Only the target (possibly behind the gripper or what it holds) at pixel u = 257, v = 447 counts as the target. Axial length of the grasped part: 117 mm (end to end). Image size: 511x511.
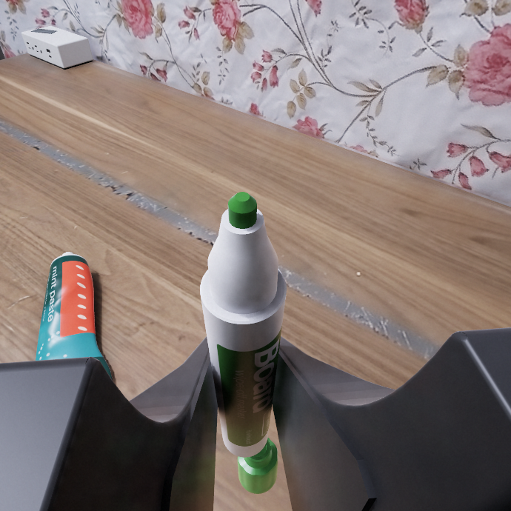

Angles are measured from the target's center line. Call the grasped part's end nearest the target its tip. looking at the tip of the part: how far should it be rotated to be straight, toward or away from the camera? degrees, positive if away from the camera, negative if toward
-6°
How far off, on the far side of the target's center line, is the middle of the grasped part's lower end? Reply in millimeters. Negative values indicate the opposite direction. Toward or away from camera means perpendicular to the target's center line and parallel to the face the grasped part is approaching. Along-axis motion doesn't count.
-0.1
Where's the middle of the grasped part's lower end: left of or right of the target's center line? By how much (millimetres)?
Left, 4.7 mm
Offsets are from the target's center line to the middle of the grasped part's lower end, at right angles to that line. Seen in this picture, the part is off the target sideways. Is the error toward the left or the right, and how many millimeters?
Toward the left, 4.7 mm
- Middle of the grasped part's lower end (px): (245, 433)
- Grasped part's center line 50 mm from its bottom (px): (244, 376)
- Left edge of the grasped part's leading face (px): (222, 434)
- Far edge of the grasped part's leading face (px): (245, 410)
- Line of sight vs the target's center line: 22°
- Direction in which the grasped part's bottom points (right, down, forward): [-0.03, 0.65, 0.76]
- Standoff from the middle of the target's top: 13.7 mm
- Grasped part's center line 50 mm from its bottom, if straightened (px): (241, 359)
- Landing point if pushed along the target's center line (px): (246, 448)
